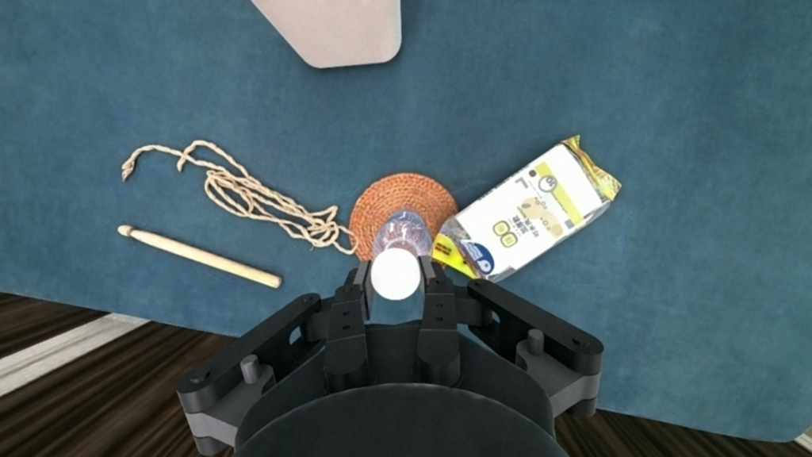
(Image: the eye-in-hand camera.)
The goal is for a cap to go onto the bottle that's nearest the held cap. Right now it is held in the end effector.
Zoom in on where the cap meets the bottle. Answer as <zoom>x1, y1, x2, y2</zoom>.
<zoom>350, 210, 450, 310</zoom>
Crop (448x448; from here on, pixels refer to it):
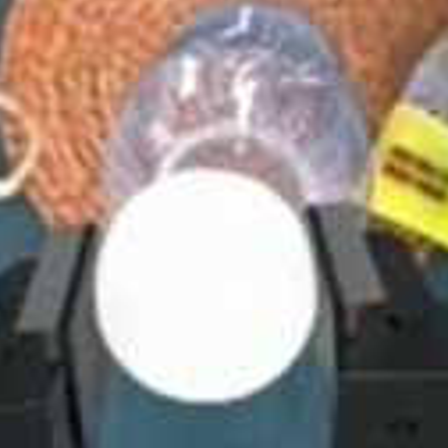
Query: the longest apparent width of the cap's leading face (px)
216
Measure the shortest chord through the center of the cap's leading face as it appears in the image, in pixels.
210
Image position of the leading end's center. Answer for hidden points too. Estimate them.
[206, 274]
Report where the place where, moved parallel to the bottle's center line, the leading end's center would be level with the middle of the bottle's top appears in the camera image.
[219, 209]
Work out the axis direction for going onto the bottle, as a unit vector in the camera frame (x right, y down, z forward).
[0.02, -0.13, 0.99]
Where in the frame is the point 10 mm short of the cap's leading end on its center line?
[205, 293]
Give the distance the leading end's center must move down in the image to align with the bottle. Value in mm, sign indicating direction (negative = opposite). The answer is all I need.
-0.7
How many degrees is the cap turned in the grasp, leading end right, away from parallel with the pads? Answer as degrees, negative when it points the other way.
0
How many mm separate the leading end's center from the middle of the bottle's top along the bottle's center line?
Can't tell exactly from nearly end-on: about 29 to 51 mm. A side view would settle it.
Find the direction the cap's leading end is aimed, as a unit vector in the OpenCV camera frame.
[-0.03, -0.10, 0.99]
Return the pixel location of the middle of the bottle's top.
[233, 205]
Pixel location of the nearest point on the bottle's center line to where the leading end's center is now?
[224, 270]
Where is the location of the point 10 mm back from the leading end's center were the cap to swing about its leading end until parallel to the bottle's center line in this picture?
[202, 296]
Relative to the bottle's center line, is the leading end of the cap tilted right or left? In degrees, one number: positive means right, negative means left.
-3
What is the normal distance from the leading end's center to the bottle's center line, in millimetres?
2.8
